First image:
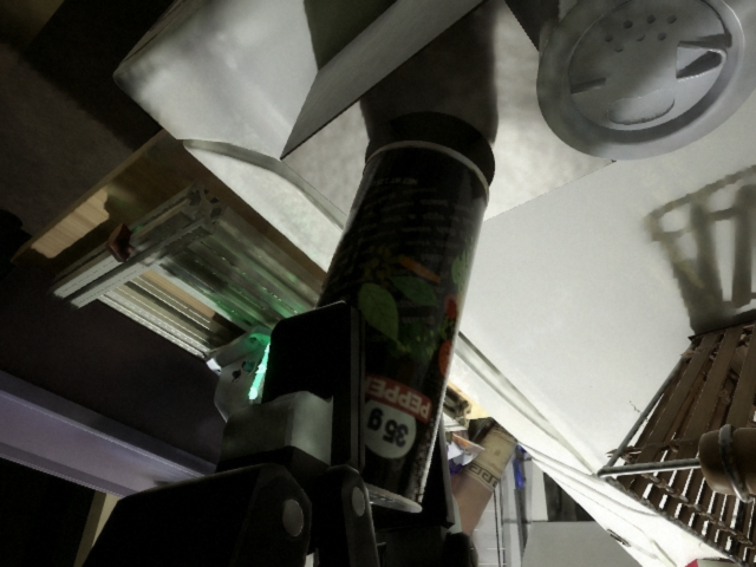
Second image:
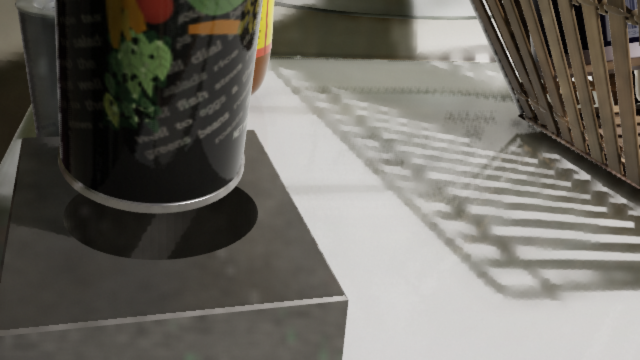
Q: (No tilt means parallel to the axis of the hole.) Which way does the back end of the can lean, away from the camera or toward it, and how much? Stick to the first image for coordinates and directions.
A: Away from the camera, 9 degrees.
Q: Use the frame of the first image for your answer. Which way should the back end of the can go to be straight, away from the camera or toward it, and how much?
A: Toward the camera, 9 degrees.
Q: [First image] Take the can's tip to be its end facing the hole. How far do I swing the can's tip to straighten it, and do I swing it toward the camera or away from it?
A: 9°, away from the camera
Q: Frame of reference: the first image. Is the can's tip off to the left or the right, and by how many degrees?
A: The right, 5°
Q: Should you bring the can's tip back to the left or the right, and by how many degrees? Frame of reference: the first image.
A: The left, 5°
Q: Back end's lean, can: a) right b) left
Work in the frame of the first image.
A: b
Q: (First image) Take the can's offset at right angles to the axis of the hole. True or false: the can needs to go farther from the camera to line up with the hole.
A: True
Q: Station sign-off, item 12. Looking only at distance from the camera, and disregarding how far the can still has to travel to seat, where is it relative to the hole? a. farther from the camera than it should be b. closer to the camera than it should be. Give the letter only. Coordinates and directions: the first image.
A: b
